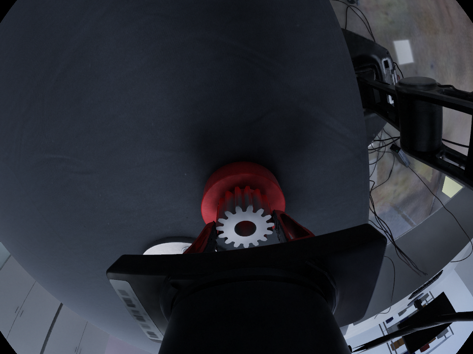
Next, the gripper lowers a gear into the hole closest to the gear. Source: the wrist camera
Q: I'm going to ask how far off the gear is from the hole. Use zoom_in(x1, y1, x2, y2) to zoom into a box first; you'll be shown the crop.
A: zoom_in(190, 140, 300, 250)
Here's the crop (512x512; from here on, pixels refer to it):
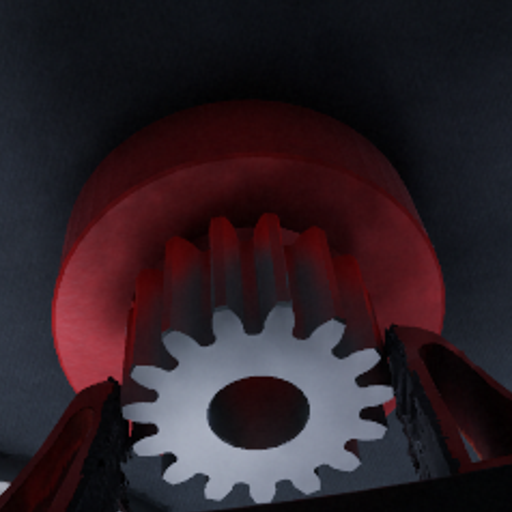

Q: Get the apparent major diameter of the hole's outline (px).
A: 249

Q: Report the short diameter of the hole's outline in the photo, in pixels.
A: 194

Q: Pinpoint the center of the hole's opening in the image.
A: (250, 332)

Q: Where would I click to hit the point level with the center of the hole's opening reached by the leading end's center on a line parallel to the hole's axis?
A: (248, 305)

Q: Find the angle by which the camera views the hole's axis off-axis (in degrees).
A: 38

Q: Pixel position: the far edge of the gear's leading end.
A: (260, 404)

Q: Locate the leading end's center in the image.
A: (250, 315)

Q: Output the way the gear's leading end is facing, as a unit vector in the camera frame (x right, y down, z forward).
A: [-0.02, -0.47, 0.88]

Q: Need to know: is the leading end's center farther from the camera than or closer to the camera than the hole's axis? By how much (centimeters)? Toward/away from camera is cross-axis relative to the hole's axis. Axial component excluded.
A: 0.6 cm closer

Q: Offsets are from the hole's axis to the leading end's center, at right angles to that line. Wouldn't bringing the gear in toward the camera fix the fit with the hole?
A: No

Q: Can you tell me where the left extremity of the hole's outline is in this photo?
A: (127, 345)

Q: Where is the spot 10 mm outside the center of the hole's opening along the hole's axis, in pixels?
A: (254, 367)

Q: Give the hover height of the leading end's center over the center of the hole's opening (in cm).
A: 0.3

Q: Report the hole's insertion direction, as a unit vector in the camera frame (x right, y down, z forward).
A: [-0.04, -0.46, 0.89]

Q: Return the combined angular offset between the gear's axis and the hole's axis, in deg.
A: 1
